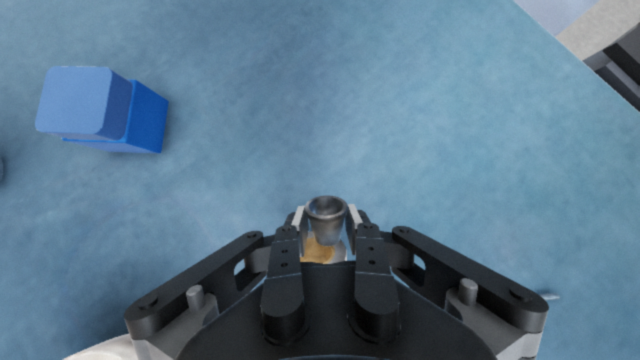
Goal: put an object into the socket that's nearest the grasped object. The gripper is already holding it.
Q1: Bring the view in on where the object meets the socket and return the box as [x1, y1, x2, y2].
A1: [280, 190, 380, 290]
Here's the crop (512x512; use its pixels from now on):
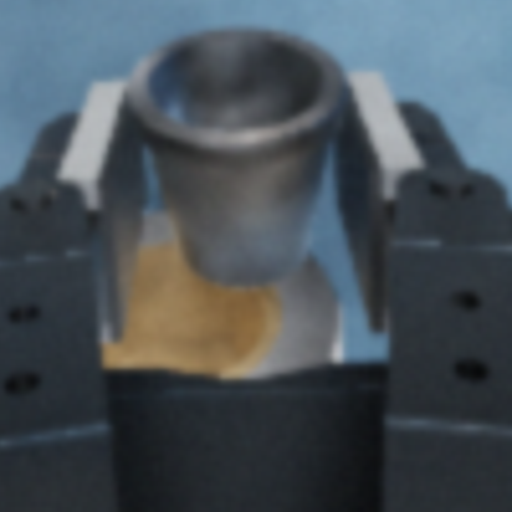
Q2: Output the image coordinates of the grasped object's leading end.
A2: [243, 247]
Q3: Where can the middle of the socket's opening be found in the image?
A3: [174, 313]
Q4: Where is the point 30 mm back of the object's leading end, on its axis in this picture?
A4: [236, 85]
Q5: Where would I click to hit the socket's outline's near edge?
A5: [176, 387]
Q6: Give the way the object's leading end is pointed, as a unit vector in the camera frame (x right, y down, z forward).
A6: [0.05, 0.91, 0.41]
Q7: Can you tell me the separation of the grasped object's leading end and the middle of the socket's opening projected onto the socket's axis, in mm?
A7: 2.5 mm
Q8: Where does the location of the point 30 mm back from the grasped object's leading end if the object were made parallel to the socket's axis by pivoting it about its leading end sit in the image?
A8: [234, 83]
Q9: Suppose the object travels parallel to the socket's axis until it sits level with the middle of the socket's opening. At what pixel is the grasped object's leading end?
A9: [244, 259]
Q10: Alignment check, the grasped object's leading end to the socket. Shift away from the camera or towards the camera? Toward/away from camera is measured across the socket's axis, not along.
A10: Towards
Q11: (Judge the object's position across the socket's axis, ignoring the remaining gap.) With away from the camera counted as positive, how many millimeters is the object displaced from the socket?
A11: 10.4 mm
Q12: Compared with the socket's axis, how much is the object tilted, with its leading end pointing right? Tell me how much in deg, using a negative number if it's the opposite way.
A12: -1
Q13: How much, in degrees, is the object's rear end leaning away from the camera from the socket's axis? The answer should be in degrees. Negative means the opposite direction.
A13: -1
